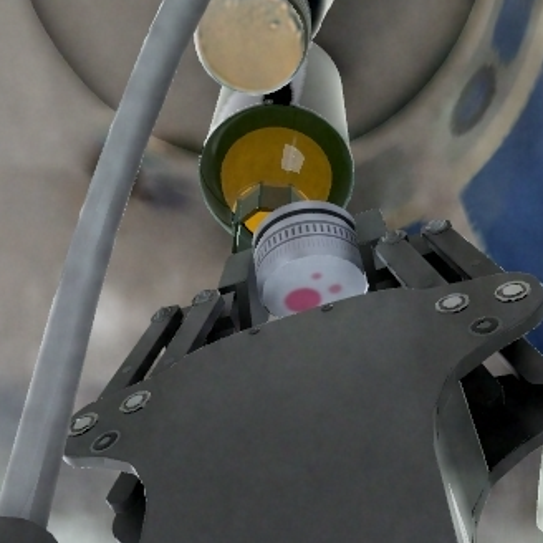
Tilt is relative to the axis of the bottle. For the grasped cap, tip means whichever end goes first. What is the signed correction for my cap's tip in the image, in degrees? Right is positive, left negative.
8°
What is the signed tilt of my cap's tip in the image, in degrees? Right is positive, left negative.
-8°
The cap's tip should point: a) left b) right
b
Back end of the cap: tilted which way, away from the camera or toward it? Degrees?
Away from the camera, 11°
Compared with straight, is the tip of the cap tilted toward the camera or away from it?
The tip is tilted 11° toward the camera.
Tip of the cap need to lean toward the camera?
No
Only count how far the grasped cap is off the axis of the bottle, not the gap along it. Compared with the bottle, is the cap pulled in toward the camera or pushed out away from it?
Pulled in
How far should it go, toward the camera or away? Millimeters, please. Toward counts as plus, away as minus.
-3.9 mm
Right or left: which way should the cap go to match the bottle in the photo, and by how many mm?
Left, 9.3 mm
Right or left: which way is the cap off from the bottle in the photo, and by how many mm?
Right, 9.3 mm
